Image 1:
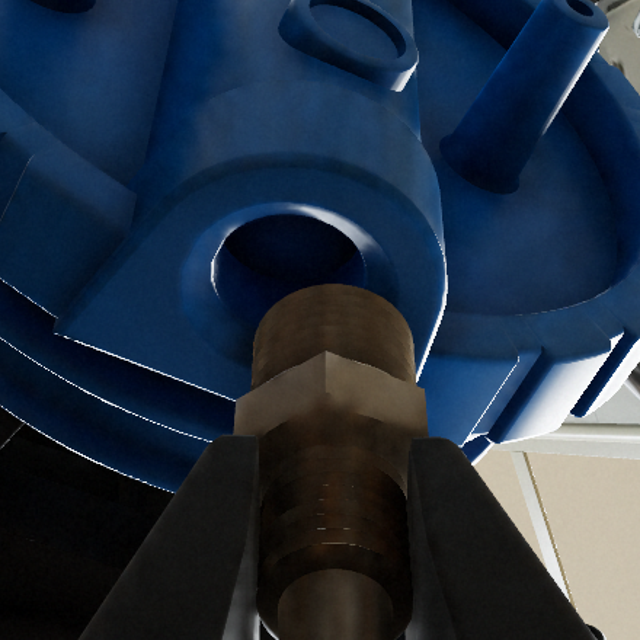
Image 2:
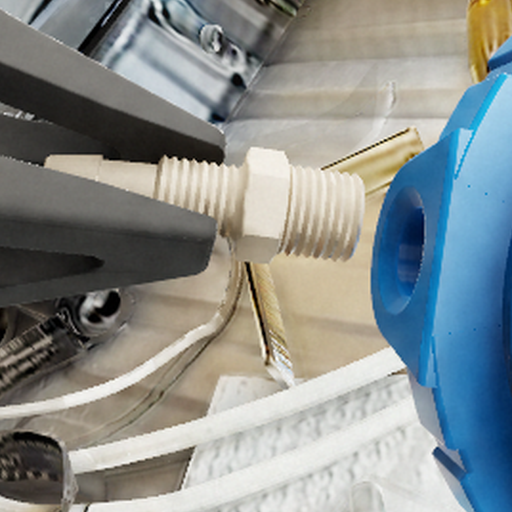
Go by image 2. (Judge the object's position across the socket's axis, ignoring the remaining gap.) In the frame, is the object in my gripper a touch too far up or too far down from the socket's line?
up
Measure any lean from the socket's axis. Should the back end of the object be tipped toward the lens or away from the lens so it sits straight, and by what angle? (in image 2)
Toward the lens, 3°
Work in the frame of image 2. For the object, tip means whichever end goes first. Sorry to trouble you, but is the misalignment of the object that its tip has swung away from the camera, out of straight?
No
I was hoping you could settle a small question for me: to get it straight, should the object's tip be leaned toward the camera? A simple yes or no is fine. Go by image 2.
No
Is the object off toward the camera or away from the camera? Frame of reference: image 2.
away from the camera
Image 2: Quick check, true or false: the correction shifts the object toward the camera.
True
